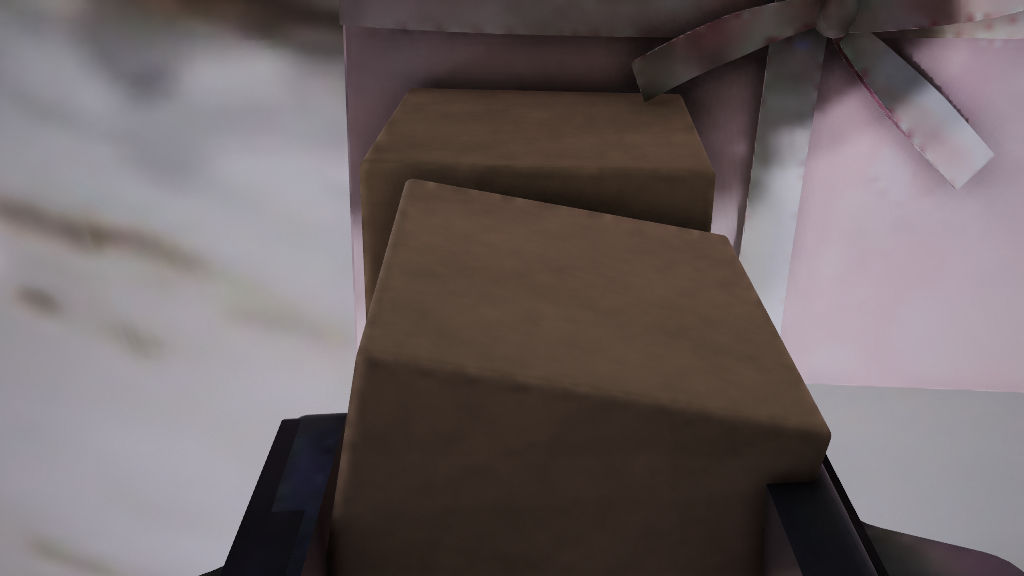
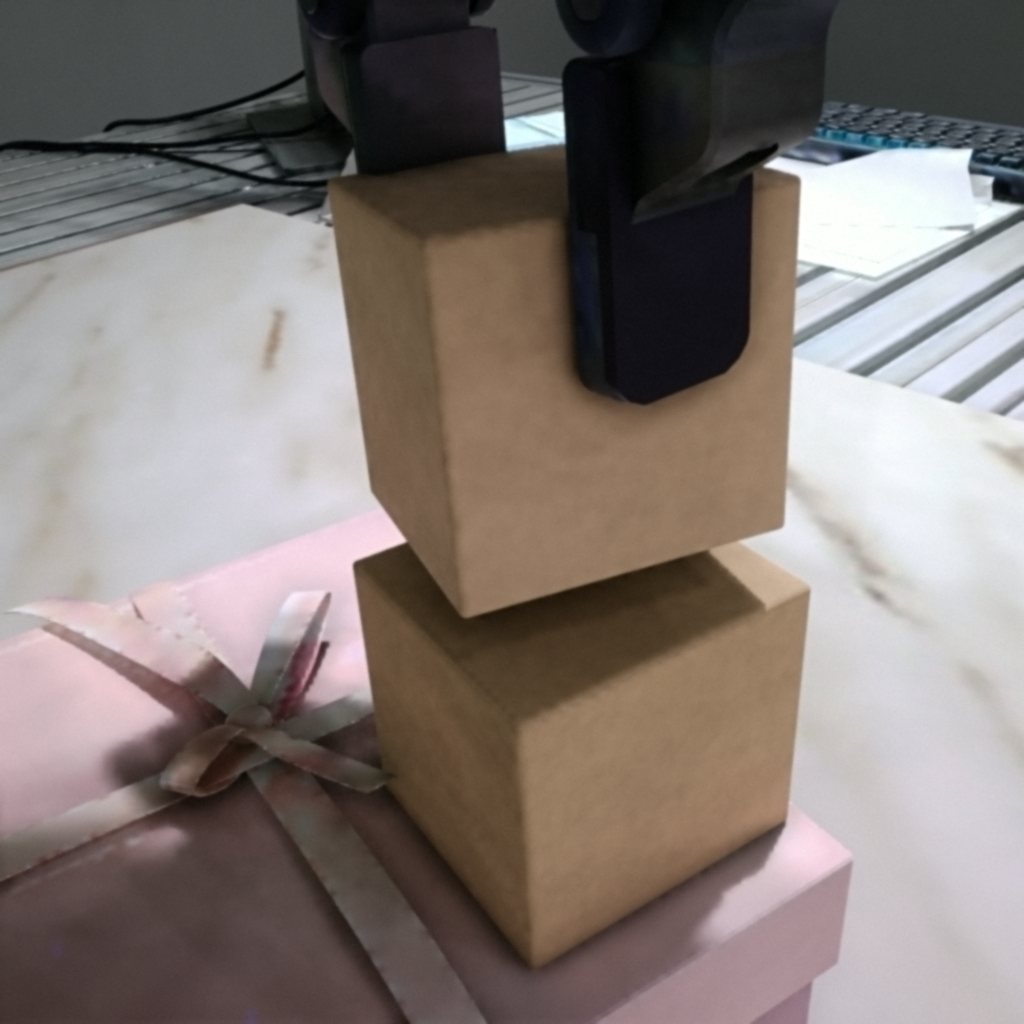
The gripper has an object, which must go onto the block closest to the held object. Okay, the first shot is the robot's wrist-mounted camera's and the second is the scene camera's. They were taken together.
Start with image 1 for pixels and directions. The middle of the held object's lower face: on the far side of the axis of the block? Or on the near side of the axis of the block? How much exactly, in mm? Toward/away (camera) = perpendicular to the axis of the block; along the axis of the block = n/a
1 mm to the near side
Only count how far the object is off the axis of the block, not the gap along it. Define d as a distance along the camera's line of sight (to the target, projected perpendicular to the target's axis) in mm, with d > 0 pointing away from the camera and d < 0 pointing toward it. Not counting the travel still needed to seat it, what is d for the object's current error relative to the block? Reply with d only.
-1
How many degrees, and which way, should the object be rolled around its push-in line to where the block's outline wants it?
10° counterclockwise.
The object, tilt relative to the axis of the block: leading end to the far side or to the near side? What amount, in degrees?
1 deg to the near side
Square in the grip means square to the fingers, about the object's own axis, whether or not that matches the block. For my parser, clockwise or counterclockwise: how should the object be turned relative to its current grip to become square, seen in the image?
counterclockwise
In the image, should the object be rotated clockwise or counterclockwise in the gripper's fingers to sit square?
counterclockwise
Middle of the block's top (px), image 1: x=532, y=342
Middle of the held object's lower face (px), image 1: x=532, y=372
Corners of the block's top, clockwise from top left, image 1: x=356, y=160, x=719, y=170, x=688, y=504, x=370, y=491
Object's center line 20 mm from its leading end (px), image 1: x=535, y=453
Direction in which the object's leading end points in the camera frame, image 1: [0.00, -0.40, 0.92]
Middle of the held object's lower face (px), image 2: x=566, y=510
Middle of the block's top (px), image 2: x=573, y=571
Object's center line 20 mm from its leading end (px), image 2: x=559, y=384
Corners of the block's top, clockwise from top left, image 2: x=347, y=559, x=614, y=461, x=816, y=584, x=516, y=728
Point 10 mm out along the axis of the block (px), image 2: x=572, y=515
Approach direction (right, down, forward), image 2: [0.05, 0.86, 0.51]
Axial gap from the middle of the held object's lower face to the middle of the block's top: 11 mm
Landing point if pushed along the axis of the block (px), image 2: x=568, y=572
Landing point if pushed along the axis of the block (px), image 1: x=534, y=337
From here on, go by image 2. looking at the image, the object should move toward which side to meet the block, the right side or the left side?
the right side
